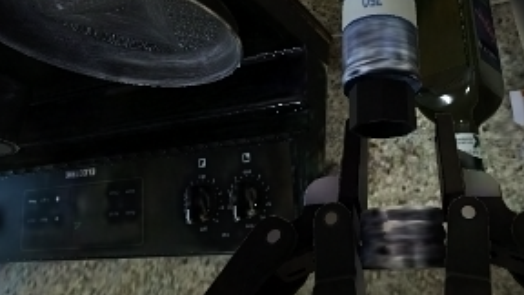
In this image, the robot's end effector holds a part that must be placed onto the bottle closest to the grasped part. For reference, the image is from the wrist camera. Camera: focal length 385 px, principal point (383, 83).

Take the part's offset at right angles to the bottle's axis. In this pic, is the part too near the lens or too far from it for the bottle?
Too far
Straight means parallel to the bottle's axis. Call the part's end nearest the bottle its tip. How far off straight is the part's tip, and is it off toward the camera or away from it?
3°, away from the camera
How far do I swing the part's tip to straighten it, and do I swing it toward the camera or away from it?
3°, toward the camera
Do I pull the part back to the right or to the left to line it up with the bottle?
left
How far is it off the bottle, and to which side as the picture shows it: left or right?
5.4 mm to the right
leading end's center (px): (401, 212)
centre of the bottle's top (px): (383, 129)
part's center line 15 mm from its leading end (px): (403, 258)
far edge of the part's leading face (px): (401, 217)
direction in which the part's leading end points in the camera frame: [-0.02, -0.89, 0.45]
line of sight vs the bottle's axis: 73 deg
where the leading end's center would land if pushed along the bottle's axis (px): (398, 137)
